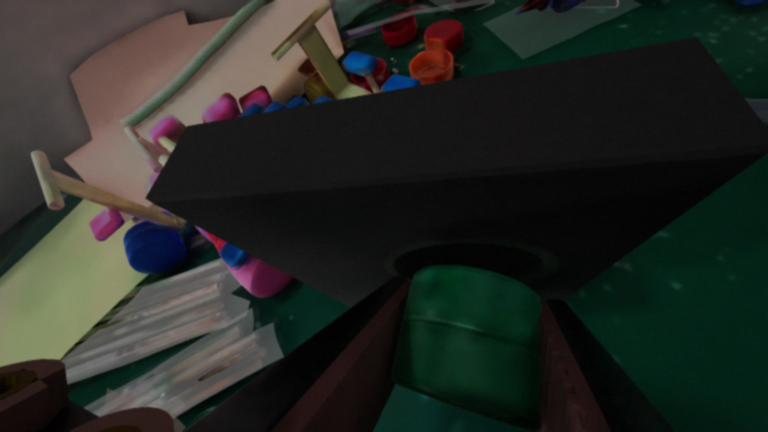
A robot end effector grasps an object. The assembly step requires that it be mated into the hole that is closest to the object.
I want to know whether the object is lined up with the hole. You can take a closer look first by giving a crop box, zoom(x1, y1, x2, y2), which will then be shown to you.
zoom(310, 112, 630, 432)
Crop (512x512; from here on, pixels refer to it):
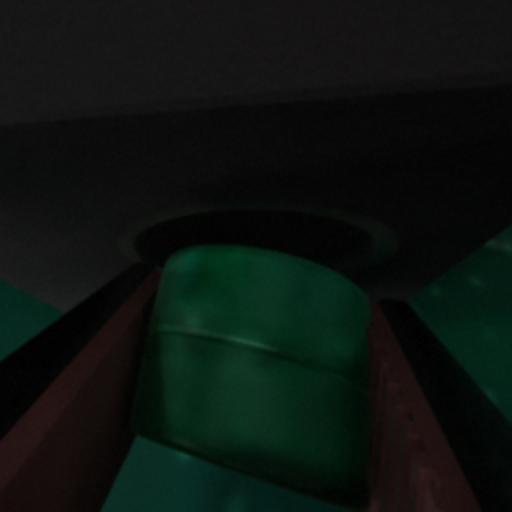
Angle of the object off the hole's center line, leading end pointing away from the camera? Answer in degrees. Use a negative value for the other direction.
+5
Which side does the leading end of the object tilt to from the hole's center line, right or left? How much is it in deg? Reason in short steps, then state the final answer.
Leading end at (260, 282)
20 mm back along its center line: (241, 416)
If it were straight, that would be at (269, 422)
The difference has a component of 27.4 px left
At about 7.34 px/mm, that's 27.4 / 7.34 = 3.7 mm
Its tail end leans asin(3.7 / 20) = 11° that way, so its leading end points right
Answer: Right, 11 deg
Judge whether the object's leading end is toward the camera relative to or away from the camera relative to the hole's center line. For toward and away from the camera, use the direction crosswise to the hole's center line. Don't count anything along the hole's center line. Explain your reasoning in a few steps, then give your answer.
Leading end at (260, 282), hole at (246, 253)
Gap along the axis ≈ 4.1 mm
Pushed straight in, it lands at (258, 257)
Its miss has a component of 4.7 px away from the camera
Scale that way ≈ 1.81 px/mm
Offset = 4.7 / 1.81 = 2.6 mm
Answer: Away
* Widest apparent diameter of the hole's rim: 242 px
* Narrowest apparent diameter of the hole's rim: 72 px
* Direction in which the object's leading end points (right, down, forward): [0.29, -0.83, 0.47]
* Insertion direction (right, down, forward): [0.09, -0.88, 0.47]
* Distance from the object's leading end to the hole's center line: 3.2 mm
